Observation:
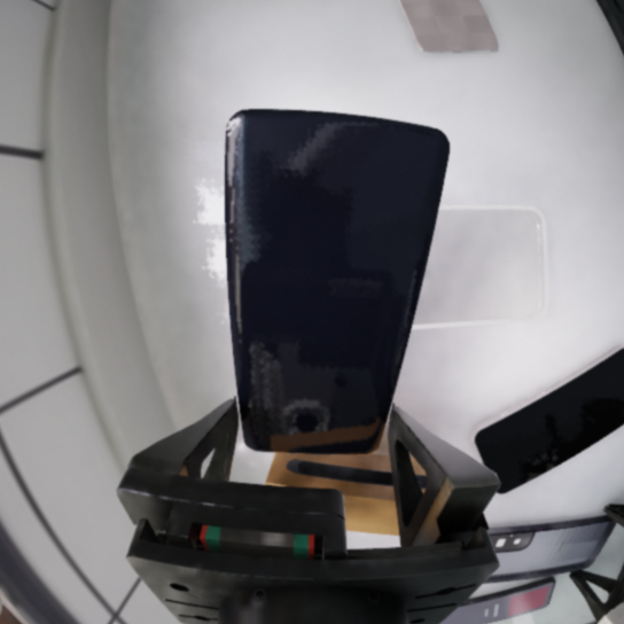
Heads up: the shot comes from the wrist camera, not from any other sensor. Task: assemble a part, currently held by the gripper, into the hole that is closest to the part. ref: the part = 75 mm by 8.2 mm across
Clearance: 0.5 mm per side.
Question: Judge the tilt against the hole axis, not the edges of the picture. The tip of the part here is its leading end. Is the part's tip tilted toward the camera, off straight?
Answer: No.
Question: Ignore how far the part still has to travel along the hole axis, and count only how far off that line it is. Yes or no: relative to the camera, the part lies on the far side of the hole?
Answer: Yes
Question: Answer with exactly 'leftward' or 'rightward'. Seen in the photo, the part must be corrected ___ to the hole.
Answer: rightward
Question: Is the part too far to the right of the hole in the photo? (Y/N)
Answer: N
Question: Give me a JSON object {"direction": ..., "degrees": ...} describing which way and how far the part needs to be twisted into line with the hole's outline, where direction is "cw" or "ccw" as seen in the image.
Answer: {"direction": "cw", "degrees": 10}
